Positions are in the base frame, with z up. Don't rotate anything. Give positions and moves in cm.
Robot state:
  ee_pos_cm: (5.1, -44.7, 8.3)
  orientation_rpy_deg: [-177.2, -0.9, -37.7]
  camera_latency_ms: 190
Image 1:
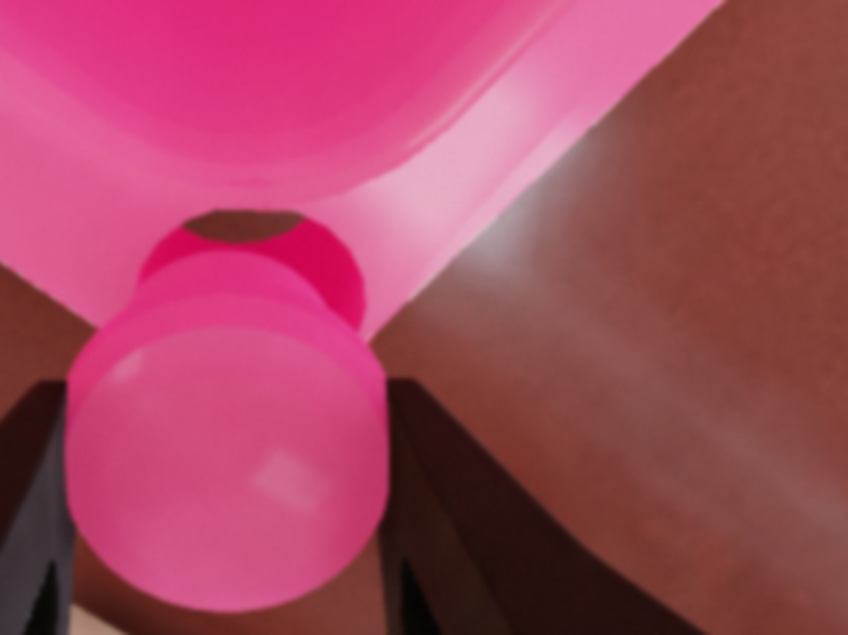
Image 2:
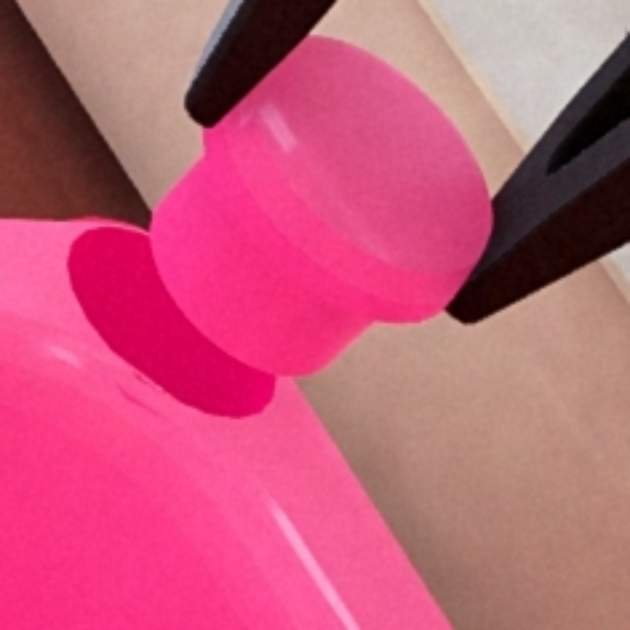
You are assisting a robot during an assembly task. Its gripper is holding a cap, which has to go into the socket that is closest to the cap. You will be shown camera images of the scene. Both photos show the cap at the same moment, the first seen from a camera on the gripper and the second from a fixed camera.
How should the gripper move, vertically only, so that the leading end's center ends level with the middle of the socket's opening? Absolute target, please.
(5.1, -44.7, 7.4)
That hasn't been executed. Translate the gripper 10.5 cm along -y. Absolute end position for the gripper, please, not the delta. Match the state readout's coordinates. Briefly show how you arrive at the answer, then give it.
Now at (5.1, -44.7, 8.3)
Move by (0.0, -10.5, 0.0)
x: 5.1 + 0.0 = 5.1
y: -44.7 - 10.5 = -55.2
z: 8.3 + 0.0 = 8.3
Answer: (5.1, -55.2, 8.3)
